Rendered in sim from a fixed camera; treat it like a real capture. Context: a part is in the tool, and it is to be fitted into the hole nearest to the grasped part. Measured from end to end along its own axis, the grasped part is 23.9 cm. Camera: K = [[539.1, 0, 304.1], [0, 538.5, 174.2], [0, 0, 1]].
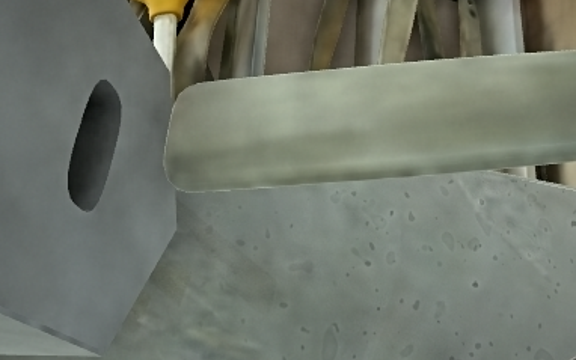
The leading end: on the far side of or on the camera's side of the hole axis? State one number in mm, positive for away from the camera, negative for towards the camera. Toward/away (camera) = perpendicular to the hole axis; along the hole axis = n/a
0

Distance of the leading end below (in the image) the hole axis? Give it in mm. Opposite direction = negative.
0

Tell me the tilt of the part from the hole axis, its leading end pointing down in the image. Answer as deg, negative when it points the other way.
1.3

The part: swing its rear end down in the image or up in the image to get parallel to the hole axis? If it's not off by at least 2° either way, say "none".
none
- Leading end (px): [173, 137]
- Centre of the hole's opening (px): [96, 143]
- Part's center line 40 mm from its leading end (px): [457, 113]
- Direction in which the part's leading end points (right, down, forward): [-0.98, 0.07, 0.18]
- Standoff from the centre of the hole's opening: 12 mm
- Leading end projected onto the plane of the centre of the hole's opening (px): [98, 142]
